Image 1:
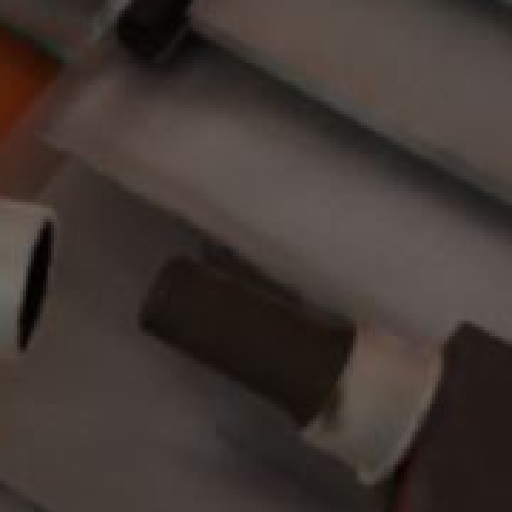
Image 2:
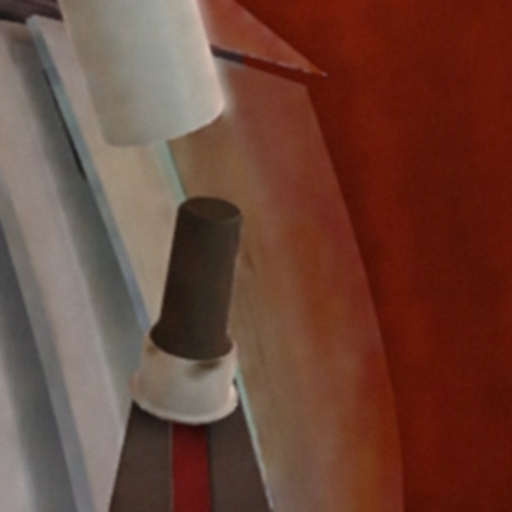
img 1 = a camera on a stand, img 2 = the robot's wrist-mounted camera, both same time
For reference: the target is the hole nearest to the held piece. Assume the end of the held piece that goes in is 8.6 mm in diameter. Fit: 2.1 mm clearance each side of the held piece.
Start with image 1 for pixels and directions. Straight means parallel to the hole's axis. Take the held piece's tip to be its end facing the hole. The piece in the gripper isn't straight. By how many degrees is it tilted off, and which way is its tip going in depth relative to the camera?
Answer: 19.0°, tip toward the camera
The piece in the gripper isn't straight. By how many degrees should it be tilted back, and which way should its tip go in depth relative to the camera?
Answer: 19.0°, tip away from the camera
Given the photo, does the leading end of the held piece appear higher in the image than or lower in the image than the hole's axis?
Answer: higher
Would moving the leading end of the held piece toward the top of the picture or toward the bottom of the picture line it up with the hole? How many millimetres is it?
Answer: down, 1.9 mm
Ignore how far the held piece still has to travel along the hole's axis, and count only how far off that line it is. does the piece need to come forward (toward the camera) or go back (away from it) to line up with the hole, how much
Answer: back, 1.6 mm
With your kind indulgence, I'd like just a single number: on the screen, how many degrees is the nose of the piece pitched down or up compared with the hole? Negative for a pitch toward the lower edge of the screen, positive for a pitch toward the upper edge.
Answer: +15.0°
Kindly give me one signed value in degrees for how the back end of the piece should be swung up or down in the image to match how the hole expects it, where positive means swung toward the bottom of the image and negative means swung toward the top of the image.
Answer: -15.0°
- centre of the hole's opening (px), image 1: (36, 285)
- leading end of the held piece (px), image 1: (156, 289)
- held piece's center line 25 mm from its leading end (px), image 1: (383, 406)
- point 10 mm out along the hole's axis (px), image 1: (137, 306)
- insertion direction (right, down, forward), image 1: [-0.97, -0.20, 0.12]
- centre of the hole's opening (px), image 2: (164, 123)
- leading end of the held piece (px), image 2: (211, 207)
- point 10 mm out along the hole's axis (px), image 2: (188, 201)
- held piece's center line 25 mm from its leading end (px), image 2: (185, 378)
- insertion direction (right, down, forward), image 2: [-0.26, -0.83, -0.49]
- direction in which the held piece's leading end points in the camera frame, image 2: [0.15, -0.84, -0.53]
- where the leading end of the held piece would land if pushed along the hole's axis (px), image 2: (184, 116)
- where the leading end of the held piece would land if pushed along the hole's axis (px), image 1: (37, 265)
